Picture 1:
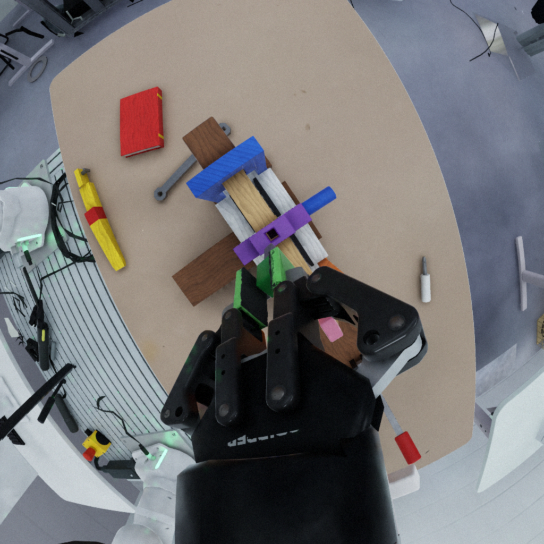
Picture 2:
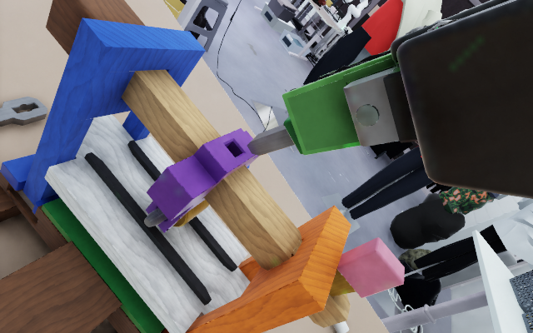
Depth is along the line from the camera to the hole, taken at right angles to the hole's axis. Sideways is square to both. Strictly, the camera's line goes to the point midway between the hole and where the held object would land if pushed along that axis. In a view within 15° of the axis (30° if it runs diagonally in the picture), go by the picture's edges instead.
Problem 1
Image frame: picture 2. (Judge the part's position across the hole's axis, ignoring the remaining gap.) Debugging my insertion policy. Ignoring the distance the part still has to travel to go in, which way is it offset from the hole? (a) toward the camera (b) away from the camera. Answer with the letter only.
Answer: a
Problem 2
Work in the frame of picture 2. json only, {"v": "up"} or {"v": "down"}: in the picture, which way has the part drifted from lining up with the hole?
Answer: {"v": "down"}
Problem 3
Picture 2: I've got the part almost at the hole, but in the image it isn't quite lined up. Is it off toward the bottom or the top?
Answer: bottom
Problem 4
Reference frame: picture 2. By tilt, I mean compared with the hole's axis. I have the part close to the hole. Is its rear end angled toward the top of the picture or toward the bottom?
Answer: Bottom
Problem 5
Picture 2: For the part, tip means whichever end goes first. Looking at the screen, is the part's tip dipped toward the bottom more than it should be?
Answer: No
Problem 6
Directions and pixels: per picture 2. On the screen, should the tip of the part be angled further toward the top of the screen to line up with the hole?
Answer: No
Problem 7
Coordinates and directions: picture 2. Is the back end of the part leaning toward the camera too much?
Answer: Yes
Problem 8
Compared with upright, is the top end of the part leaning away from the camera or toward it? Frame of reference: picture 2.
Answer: toward
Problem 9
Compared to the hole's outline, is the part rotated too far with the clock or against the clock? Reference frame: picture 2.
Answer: against
